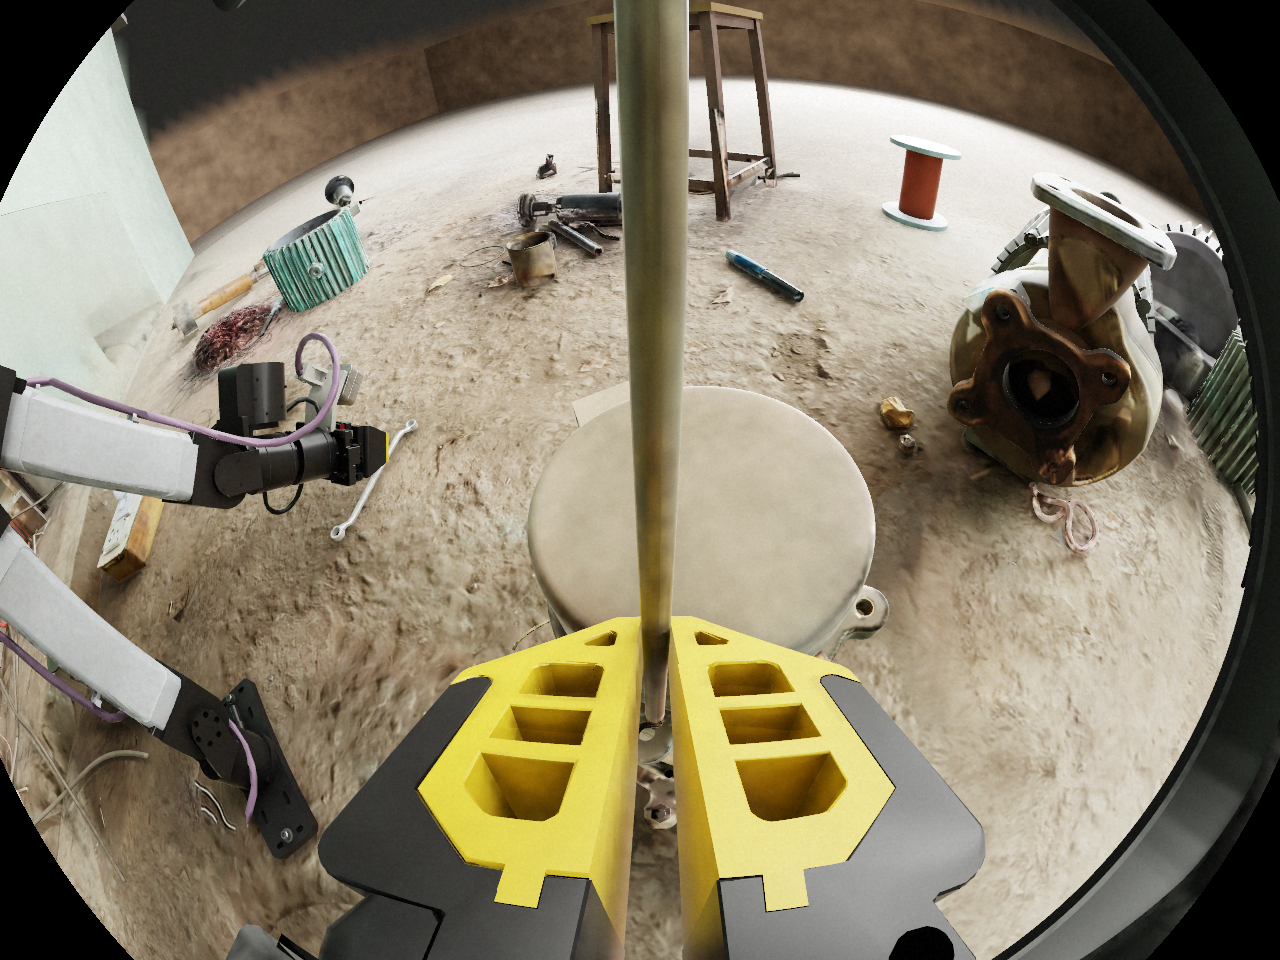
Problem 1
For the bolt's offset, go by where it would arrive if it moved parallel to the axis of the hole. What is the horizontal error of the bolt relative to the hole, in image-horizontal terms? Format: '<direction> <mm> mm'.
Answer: right 3.4 mm
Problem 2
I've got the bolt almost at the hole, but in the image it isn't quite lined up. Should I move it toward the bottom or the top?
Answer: bottom
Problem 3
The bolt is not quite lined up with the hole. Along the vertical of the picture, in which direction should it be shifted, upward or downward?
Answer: Downward
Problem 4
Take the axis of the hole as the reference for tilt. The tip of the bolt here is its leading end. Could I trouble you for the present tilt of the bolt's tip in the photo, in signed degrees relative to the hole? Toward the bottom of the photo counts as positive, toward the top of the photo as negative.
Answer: +5°
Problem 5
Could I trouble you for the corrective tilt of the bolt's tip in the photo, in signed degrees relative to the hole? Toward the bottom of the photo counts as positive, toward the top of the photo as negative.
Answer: -5°
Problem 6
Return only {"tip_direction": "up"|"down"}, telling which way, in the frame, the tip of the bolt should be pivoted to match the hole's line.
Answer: {"tip_direction": "up"}
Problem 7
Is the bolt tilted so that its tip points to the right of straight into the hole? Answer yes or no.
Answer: no
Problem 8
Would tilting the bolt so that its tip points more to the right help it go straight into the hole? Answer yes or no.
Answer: yes
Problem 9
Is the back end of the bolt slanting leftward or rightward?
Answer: It slants rightward.
